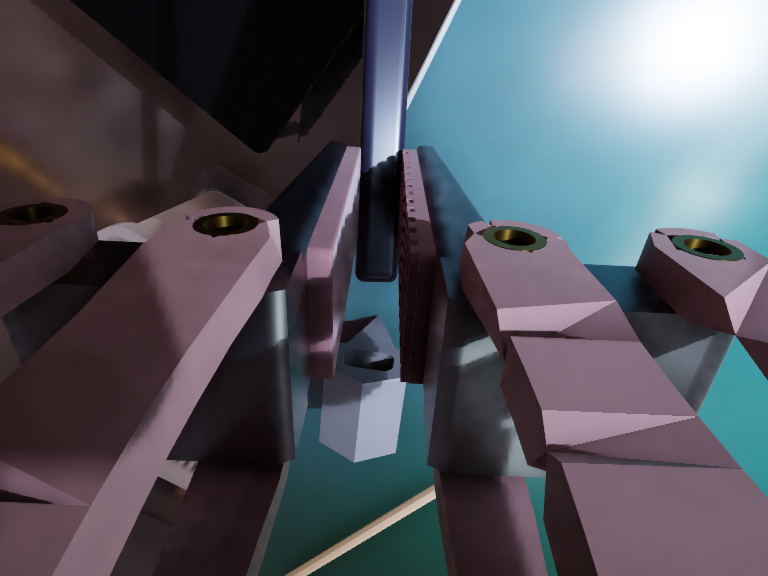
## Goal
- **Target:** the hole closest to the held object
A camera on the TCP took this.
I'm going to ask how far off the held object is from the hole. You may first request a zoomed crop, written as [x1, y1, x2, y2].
[230, 100, 580, 450]
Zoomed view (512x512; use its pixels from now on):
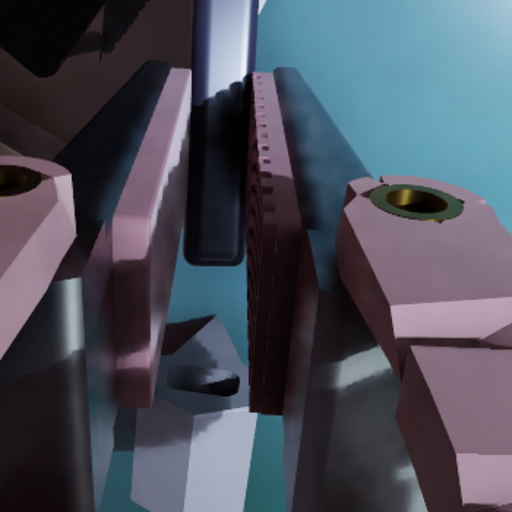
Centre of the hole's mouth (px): (202, 379)
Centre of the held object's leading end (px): (212, 265)
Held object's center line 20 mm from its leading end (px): (218, 139)
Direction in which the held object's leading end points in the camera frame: [-0.05, 0.98, 0.20]
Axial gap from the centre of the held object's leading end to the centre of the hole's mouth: 22 mm
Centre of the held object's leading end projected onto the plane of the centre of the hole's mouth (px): (200, 380)
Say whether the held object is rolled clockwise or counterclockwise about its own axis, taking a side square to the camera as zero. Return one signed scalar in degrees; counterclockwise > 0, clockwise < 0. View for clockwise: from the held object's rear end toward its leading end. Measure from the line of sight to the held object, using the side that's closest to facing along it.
10
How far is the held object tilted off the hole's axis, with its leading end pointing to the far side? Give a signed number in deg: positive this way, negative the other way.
-10
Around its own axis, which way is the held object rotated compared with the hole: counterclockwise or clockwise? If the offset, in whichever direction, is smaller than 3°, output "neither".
Counterclockwise
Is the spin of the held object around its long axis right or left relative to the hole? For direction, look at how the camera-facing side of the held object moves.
Right
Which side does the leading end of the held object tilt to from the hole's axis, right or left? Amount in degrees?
4° right
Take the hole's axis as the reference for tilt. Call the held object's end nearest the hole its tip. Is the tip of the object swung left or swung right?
It's swung right.
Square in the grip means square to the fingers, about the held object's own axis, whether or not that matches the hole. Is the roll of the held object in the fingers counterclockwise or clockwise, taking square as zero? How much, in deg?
10° counterclockwise
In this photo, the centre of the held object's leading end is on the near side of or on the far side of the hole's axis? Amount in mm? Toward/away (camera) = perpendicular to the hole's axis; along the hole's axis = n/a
0 mm
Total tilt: 10°
